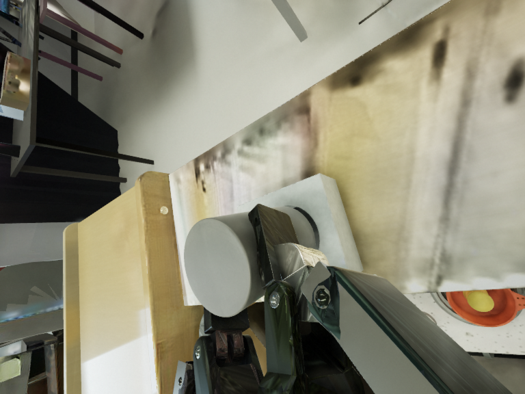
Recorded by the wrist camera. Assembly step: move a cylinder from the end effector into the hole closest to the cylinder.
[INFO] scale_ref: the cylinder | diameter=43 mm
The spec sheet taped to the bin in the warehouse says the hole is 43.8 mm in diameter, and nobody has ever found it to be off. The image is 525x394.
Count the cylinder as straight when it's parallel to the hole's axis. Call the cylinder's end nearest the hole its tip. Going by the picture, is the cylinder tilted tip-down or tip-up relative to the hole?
tip-up
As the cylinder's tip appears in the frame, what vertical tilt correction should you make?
Tip tilted down
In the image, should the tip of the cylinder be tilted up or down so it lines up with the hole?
down
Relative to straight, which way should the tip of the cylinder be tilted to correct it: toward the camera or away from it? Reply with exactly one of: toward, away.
away
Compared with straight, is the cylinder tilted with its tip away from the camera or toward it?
It's tilted with its tip toward the camera.
